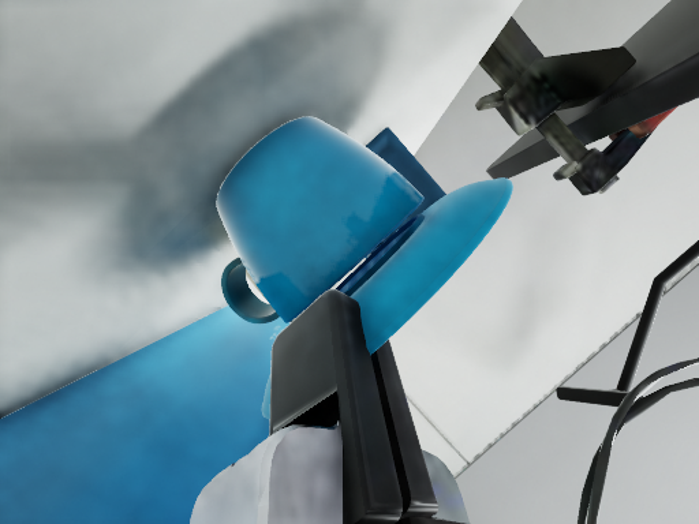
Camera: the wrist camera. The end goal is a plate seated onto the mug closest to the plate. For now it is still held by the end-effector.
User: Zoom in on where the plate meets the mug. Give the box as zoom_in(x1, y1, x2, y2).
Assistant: zoom_in(180, 130, 420, 370)
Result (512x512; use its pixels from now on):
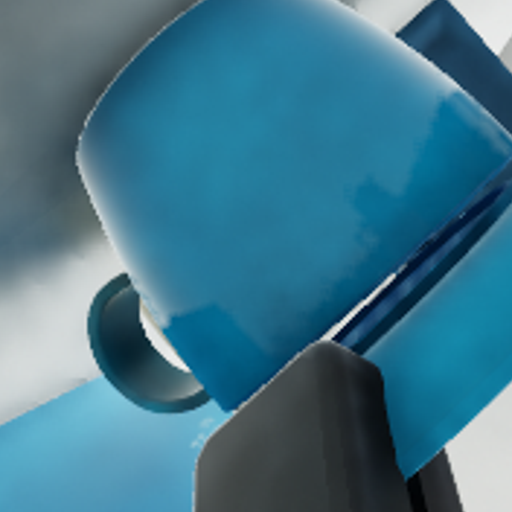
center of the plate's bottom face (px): [381, 299]
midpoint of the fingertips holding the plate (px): [313, 410]
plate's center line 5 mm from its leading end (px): [404, 323]
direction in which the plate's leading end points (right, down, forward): [-0.69, -0.72, -0.02]
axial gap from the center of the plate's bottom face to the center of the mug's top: 3 mm
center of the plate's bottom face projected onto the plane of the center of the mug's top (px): [367, 283]
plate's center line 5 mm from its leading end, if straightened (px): [403, 324]
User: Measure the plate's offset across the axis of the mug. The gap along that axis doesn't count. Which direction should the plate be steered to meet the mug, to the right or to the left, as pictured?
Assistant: It should be steered to the right.
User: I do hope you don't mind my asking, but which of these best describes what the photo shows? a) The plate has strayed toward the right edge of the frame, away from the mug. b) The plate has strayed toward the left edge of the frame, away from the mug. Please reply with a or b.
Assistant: b
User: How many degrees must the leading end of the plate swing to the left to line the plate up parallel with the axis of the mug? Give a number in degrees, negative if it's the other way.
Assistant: -1.6
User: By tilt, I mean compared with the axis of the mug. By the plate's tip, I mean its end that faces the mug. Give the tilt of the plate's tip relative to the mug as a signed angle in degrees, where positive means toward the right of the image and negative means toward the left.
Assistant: -1.6°
